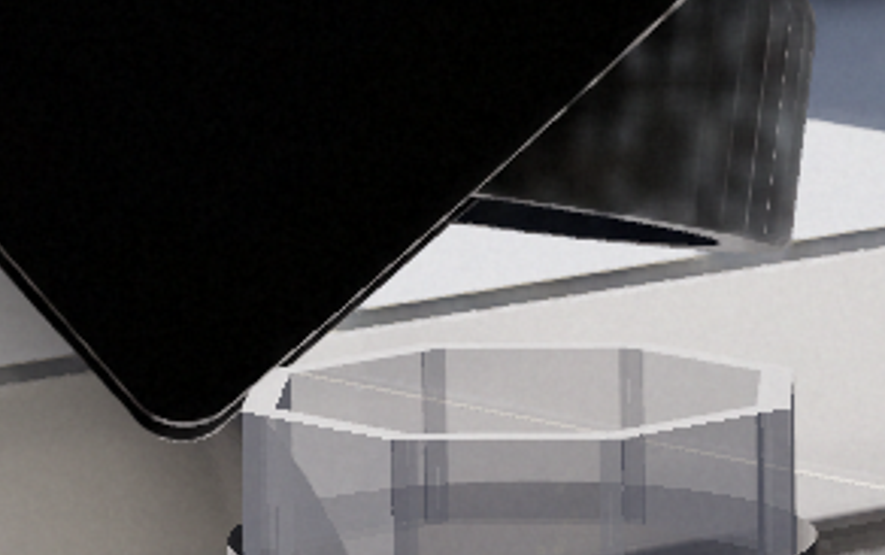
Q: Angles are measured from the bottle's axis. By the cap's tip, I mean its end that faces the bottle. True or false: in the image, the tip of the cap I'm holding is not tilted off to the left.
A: False
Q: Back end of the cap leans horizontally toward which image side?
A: Right
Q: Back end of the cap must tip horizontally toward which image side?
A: Left
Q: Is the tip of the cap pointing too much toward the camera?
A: Yes
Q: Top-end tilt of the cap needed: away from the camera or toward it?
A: The top end needs tilting 12° toward the camera.
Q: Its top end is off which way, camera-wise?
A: Away from the camera.
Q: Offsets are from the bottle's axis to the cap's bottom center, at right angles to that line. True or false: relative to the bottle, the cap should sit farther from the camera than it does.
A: False
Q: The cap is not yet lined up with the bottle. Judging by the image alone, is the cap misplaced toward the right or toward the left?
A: Toward the left
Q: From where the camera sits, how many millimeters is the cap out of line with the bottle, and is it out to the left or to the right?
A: 3.3 mm, to the left
